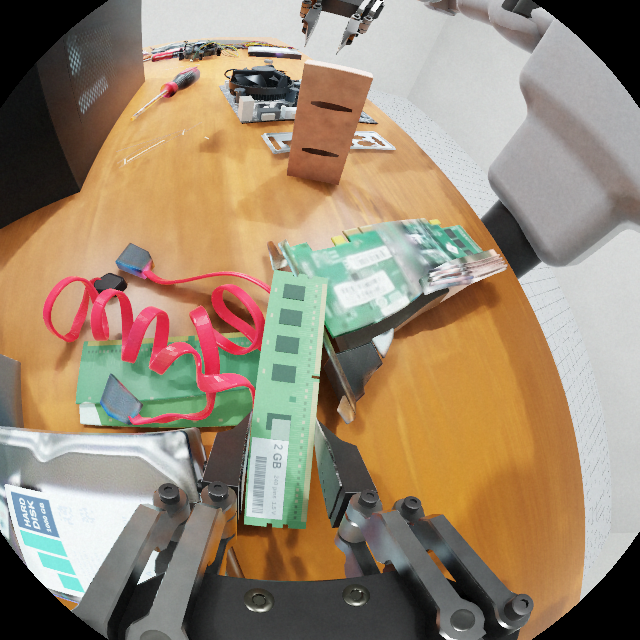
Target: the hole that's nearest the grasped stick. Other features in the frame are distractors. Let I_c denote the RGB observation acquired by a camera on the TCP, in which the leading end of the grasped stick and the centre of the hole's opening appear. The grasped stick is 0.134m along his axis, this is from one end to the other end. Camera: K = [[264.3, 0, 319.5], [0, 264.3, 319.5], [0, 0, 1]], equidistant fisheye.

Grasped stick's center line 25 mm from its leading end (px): (295, 316)
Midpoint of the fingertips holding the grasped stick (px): (283, 416)
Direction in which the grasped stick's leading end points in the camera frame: [0.10, -0.93, 0.34]
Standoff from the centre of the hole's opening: 135.6 mm
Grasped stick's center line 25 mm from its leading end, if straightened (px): (295, 314)
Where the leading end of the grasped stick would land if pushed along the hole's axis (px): (321, 152)
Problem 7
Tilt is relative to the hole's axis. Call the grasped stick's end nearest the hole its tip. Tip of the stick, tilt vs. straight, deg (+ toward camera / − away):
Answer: 5°
